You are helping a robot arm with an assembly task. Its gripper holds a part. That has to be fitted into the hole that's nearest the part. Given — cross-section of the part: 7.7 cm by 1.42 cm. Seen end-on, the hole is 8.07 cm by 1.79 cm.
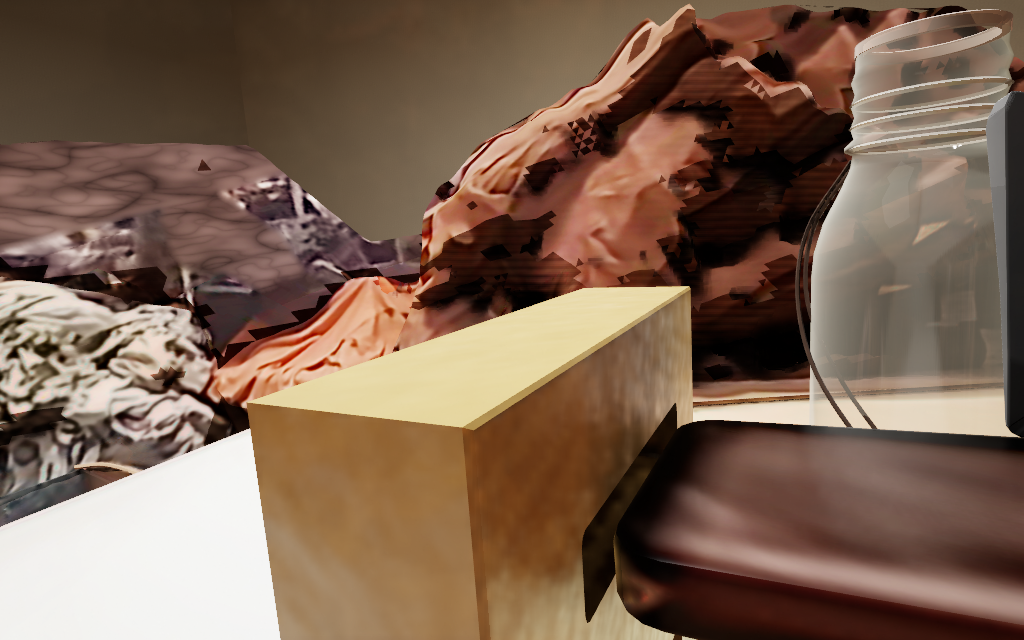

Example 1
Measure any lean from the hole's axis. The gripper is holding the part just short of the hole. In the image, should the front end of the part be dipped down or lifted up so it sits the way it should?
up
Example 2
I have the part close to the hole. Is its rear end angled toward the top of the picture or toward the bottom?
Top
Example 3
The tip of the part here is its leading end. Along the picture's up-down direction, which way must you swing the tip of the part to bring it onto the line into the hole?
Upward
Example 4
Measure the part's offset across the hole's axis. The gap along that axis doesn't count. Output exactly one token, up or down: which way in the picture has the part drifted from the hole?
down
